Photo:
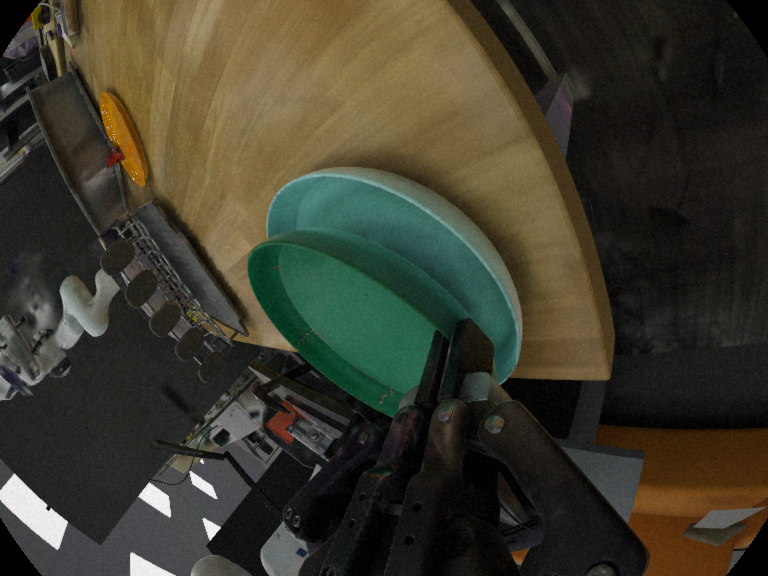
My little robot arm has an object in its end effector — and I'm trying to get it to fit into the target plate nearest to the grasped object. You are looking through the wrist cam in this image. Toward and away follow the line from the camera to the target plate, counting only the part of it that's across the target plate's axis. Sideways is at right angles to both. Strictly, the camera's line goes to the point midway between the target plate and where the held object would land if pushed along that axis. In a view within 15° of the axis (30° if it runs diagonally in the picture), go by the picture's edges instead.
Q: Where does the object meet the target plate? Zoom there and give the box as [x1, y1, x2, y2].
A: [160, 60, 620, 520]
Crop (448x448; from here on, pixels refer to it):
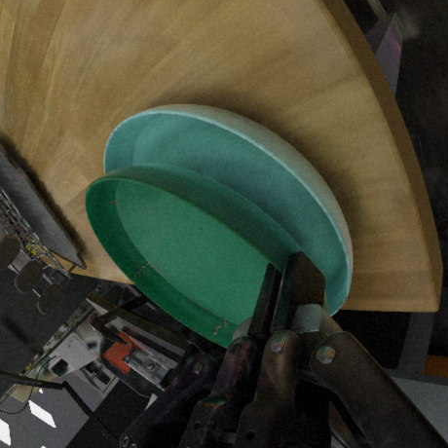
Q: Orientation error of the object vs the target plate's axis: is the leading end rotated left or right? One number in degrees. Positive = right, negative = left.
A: -1
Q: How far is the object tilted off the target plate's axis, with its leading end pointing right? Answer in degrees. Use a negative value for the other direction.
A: -1
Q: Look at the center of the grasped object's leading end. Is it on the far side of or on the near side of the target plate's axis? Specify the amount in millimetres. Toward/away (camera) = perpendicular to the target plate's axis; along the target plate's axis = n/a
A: 17 mm to the far side
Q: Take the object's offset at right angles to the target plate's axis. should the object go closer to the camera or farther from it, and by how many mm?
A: closer to the camera, 17 mm
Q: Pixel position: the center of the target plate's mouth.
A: (207, 243)
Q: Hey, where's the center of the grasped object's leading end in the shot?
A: (208, 265)
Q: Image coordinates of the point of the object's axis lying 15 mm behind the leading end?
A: (196, 281)
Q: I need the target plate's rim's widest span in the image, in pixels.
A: 283
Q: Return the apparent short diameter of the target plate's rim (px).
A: 152
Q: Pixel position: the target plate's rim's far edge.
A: (181, 281)
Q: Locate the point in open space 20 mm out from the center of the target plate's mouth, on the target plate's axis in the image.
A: (189, 266)
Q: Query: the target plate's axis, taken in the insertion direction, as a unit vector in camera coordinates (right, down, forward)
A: [0.53, -0.66, 0.54]
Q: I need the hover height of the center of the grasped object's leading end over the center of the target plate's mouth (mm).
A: 4
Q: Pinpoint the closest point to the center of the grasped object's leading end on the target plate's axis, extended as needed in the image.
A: (204, 247)
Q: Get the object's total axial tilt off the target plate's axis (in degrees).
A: 1
